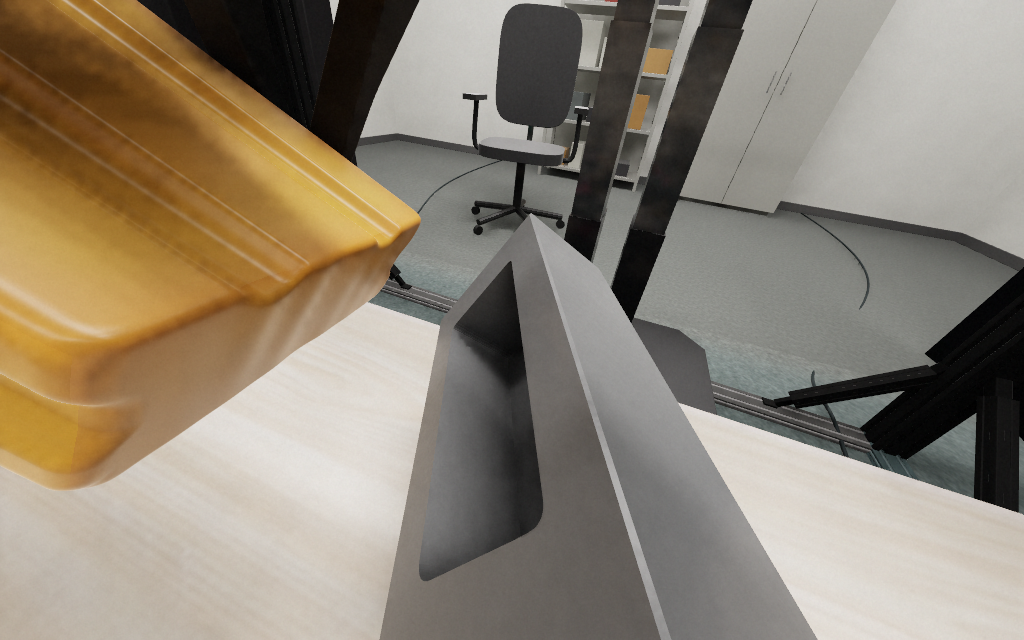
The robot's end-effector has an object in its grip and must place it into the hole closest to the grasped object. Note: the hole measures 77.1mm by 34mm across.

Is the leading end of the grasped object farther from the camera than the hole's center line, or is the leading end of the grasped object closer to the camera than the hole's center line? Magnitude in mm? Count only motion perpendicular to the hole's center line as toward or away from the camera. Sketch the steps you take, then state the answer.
Leading end at (325, 308), hole at (477, 377)
Gap along the axis ≈ 36.3 mm
Pushed straight in, it lands at (481, 384)
Its miss has a component of 7.0 px closer to the camera
Scale that way ≈ 1.72 px/mm
Offset = 7.0 / 1.72 = 4.1 mm
Answer: 4.1 mm closer

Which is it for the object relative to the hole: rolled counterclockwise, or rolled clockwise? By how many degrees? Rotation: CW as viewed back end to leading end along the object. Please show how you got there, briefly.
Across its leading end, its midline runs from (302, 355) to (353, 251)
Matched to the hole, that would run from (303, 354) to (352, 252)
So it's rolled about 1° counterclockwise
Answer: 1° counterclockwise

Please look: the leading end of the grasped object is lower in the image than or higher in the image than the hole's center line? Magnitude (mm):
1.0 mm lower

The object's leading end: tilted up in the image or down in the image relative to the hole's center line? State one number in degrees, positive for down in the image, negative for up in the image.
8

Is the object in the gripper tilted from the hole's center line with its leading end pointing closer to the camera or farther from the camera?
closer

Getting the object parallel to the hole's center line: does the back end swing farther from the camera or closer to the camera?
closer

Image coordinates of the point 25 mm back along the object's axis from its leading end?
(200, 225)

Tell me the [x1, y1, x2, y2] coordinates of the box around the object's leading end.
[86, 220, 428, 515]

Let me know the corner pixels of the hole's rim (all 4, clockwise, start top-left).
(511, 259), (546, 522), (414, 595), (452, 326)

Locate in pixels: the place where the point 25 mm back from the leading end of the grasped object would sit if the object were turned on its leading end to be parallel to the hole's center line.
(164, 230)
